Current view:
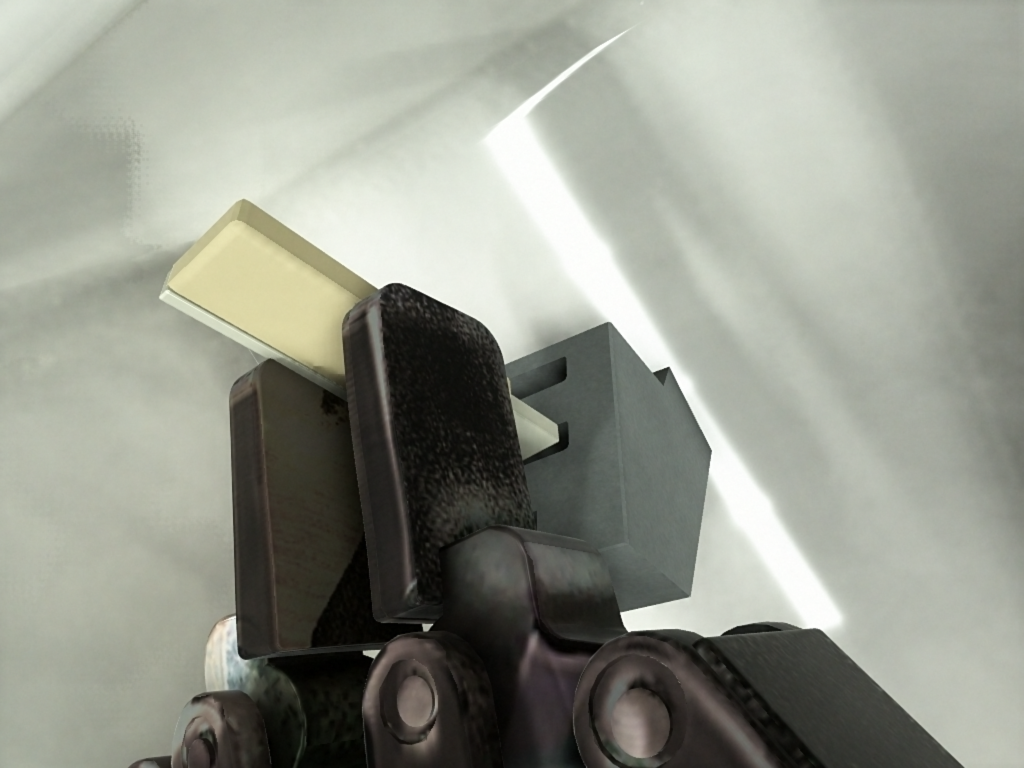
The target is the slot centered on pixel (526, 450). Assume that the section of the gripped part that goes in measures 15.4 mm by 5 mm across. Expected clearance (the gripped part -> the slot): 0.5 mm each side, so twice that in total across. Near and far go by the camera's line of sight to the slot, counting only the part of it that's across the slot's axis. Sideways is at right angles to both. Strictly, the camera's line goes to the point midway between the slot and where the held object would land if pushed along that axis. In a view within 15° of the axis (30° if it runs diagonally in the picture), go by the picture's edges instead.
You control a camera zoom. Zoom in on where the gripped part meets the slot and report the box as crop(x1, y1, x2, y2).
crop(220, 140, 760, 680)
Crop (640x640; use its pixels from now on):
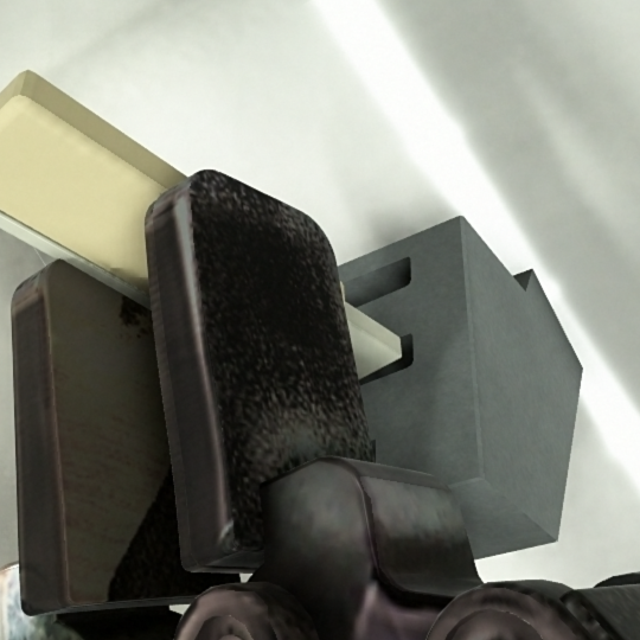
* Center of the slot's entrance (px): [363, 368]
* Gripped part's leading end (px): [366, 366]
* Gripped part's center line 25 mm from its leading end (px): [221, 278]
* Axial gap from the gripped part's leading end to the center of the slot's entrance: 7.8 mm
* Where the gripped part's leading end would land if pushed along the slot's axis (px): [397, 393]
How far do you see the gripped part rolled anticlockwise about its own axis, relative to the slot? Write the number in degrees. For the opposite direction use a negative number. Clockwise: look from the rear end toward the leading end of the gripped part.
3
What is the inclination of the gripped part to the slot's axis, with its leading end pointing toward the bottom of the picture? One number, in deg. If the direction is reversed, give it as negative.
-7
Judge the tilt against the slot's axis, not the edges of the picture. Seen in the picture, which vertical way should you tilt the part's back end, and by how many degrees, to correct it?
Up, 7°
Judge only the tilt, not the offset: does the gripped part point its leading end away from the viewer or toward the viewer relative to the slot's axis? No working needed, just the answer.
Toward
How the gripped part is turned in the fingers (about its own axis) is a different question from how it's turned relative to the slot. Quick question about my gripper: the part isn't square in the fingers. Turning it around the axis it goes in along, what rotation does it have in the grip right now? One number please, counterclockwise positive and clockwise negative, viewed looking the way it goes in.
3°
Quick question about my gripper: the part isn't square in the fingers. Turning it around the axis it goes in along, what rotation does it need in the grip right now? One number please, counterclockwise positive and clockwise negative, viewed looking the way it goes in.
-3°
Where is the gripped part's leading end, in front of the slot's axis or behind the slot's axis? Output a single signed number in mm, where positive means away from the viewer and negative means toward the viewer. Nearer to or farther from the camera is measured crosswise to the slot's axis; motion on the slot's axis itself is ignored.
-8.3
